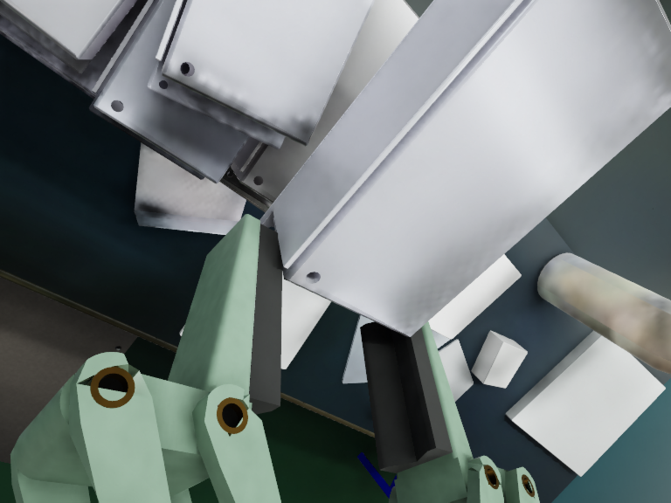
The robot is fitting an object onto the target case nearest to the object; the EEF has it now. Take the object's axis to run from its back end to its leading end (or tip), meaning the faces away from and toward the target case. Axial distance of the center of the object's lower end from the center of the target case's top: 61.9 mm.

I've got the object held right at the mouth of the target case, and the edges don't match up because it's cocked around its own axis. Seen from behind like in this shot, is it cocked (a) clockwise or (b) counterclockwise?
b
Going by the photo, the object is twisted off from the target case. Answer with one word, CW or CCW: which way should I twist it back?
CW
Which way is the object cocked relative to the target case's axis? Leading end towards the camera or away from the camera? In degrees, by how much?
away, 4°
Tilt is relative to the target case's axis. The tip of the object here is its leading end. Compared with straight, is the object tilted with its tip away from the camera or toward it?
It's tilted with its tip away from the camera.
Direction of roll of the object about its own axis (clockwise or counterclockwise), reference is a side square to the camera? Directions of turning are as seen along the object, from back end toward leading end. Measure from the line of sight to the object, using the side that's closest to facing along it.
counterclockwise
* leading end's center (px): [426, 141]
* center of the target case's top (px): [350, 118]
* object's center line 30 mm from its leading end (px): [471, 187]
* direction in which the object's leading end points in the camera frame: [-0.21, -0.60, 0.78]
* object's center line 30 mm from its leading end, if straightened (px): [491, 161]
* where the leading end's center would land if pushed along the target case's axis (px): [350, 117]
